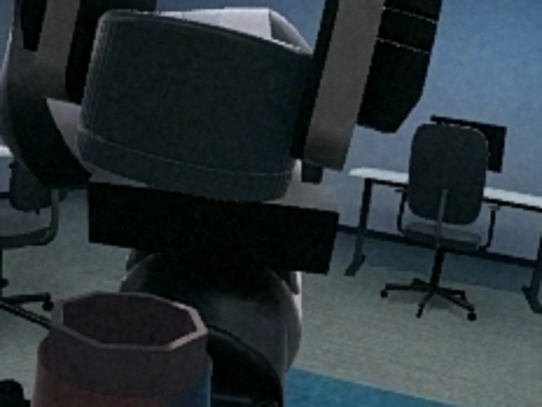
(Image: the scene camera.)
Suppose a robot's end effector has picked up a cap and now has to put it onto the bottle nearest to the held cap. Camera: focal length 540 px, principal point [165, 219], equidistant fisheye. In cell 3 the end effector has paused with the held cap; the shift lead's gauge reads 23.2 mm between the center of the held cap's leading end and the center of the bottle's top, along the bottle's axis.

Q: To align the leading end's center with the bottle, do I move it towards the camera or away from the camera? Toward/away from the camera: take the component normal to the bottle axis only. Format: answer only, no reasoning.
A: Away
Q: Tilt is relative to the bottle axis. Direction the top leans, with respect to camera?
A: Toward the camera.
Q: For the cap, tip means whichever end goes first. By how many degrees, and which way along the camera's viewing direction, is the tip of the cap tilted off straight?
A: 6.9° away from the camera
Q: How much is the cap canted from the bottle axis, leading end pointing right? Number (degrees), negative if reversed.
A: -6.5
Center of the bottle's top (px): [126, 316]
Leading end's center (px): [181, 167]
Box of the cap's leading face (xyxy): [73, 139, 286, 204]
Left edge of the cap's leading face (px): [75, 146]
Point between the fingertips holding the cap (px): [207, 81]
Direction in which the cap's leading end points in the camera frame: [-0.20, 0.93, 0.30]
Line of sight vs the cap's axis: 78.4°
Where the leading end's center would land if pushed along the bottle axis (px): [166, 325]
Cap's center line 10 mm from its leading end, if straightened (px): [188, 94]
